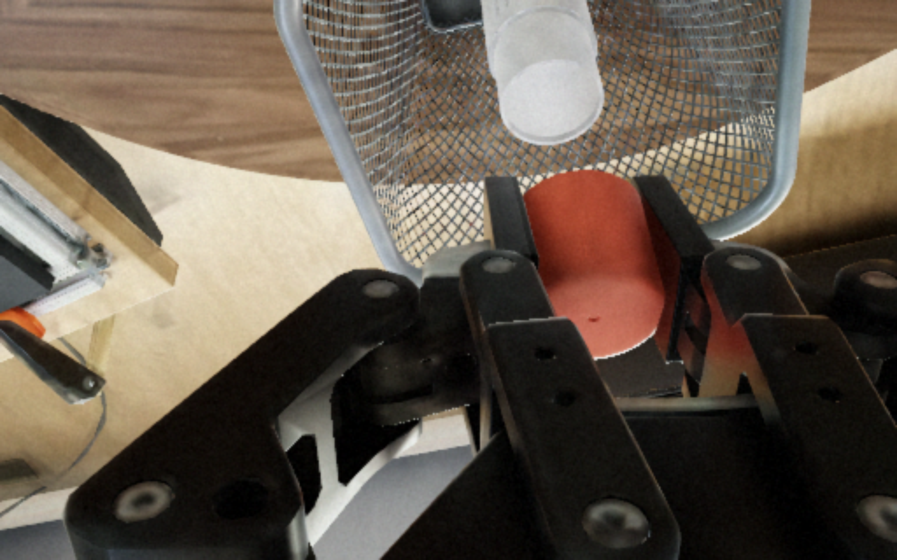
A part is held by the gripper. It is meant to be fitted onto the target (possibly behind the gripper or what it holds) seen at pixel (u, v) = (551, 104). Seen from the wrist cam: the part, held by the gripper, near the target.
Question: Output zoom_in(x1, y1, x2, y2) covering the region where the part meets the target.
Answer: zoom_in(420, 0, 800, 380)
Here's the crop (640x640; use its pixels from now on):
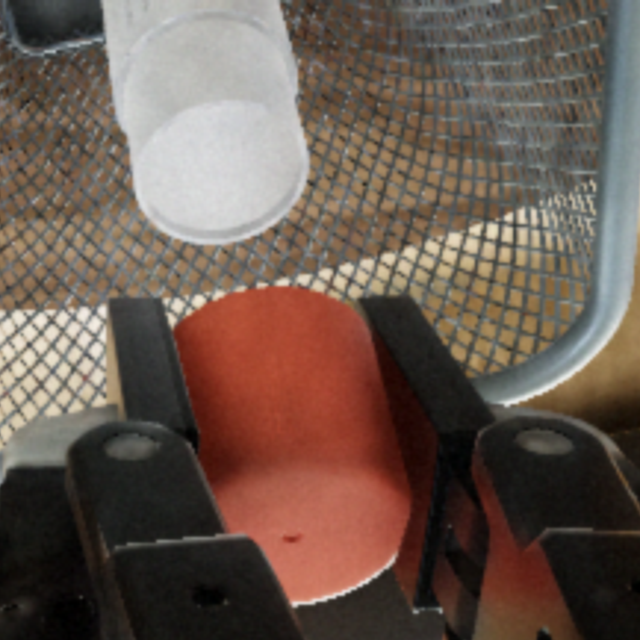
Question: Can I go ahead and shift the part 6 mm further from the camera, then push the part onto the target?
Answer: No. That move goes the wrong way. Shift the part 6 mm nearer to the camera. Then slide it straight on.
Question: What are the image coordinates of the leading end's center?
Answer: [262, 369]
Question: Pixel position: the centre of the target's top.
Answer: [221, 175]
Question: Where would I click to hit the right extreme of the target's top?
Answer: [308, 155]
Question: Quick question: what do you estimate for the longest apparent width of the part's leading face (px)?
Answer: 225
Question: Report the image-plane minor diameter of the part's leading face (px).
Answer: 158
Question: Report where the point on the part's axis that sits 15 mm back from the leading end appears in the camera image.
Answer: [279, 462]
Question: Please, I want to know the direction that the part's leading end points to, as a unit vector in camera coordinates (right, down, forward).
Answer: [-0.02, -0.74, 0.67]
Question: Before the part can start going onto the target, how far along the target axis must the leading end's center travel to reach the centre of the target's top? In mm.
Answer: 31 mm
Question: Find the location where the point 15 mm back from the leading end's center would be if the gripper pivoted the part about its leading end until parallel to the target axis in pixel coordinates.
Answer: [281, 462]
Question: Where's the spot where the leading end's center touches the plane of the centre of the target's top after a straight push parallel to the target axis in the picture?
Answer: [231, 211]
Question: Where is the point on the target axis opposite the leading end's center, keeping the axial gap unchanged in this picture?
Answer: [252, 334]
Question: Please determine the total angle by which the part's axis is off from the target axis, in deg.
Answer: 1
